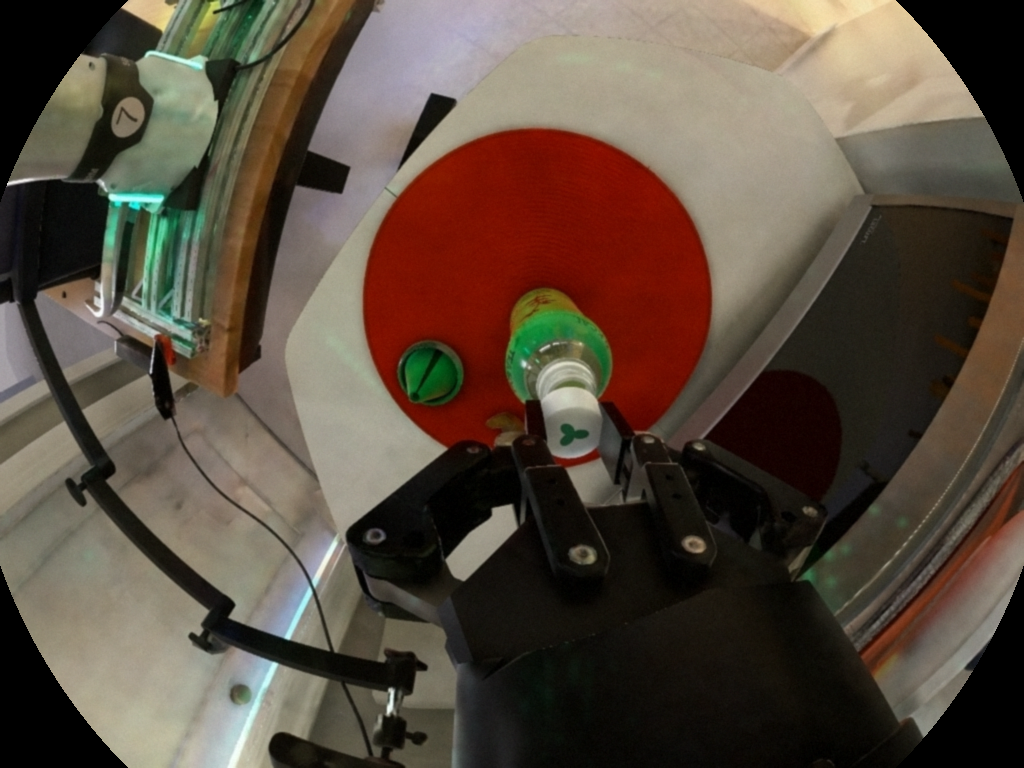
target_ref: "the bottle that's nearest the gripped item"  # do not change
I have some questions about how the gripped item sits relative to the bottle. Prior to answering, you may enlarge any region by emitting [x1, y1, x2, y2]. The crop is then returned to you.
[520, 340, 640, 460]
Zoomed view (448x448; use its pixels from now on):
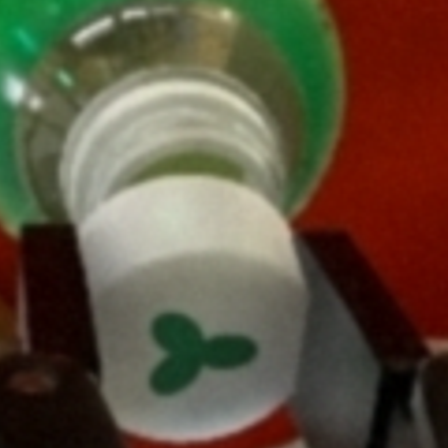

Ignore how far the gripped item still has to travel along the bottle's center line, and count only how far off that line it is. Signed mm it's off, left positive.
3.2 mm

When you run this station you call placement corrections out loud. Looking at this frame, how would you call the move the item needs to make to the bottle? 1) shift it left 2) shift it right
2

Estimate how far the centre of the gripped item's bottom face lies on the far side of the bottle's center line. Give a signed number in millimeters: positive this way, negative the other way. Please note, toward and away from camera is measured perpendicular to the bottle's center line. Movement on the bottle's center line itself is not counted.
1.9

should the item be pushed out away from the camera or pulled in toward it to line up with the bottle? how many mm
pulled in toward the camera, 1.9 mm

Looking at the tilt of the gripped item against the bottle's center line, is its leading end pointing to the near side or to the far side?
Near side

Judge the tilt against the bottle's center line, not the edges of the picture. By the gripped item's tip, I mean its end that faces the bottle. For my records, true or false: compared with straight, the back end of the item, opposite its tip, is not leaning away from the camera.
False
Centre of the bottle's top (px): [190, 227]
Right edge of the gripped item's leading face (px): [293, 239]
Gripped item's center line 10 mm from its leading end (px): [188, 320]
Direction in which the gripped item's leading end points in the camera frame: [-0.01, -0.53, 0.85]
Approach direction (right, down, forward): [0.02, -0.36, 0.93]
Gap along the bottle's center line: 7.8 mm
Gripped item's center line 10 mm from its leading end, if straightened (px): [188, 307]
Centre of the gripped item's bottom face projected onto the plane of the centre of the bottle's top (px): [171, 246]
